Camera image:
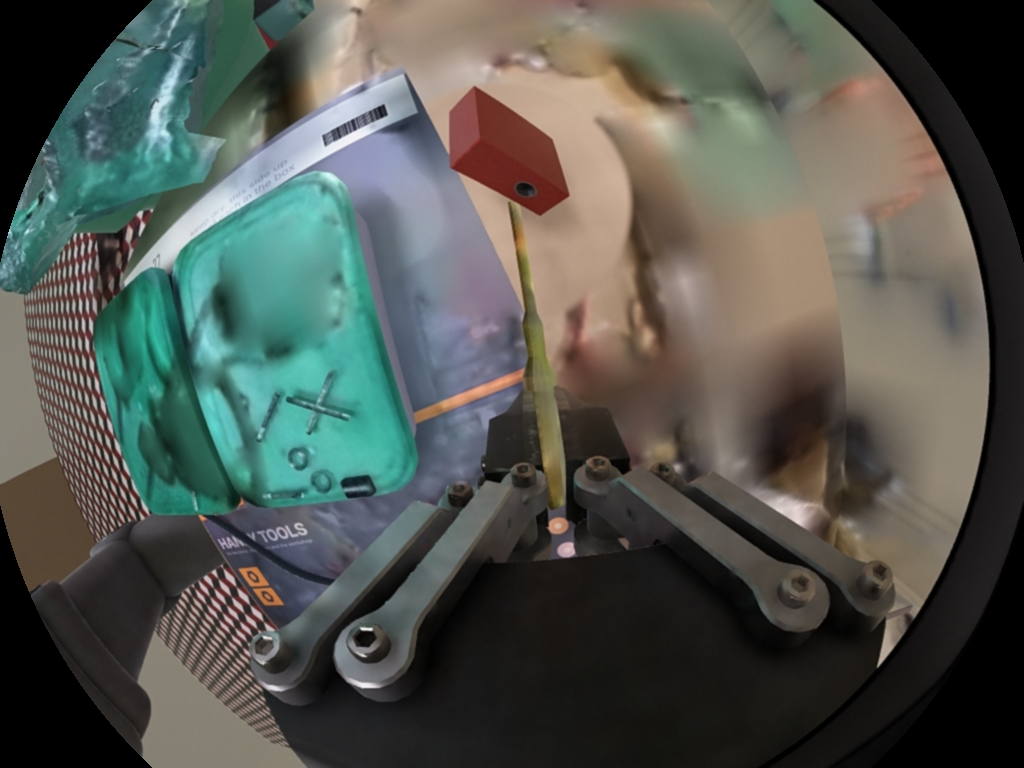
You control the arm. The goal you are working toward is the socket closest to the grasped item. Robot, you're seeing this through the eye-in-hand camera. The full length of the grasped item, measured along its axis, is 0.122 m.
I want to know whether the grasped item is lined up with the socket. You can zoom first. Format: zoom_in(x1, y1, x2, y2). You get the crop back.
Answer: zoom_in(450, 160, 570, 280)
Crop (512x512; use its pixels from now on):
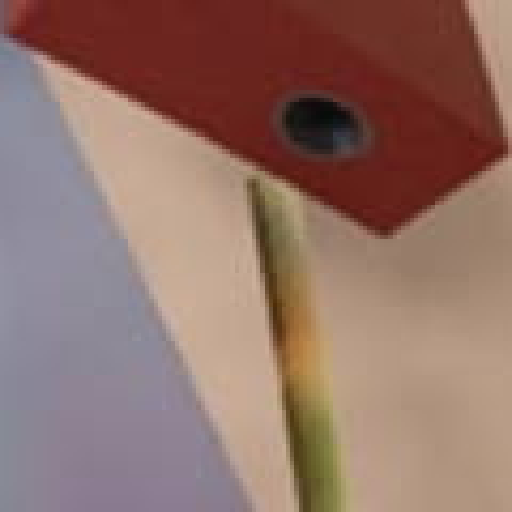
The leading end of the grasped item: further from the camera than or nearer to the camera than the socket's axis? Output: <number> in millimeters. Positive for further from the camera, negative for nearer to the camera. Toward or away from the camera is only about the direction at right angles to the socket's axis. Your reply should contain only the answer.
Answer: -4.7
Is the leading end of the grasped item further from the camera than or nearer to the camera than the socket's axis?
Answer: Nearer
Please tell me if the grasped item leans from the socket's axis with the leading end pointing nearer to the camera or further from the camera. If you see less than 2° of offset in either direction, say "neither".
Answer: Nearer
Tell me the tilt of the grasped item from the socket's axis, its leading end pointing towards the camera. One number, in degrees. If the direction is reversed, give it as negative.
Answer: +15.4
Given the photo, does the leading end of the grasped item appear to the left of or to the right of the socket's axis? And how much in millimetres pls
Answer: Left, 5.9 mm
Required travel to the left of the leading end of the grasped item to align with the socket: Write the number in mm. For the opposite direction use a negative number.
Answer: -5.9
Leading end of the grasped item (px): [271, 185]
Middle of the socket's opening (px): [322, 127]
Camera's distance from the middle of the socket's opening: 16.5 cm
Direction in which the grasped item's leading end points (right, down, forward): [-0.13, -0.99, -0.01]
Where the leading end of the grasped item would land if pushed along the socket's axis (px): [258, 105]
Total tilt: 15.4°
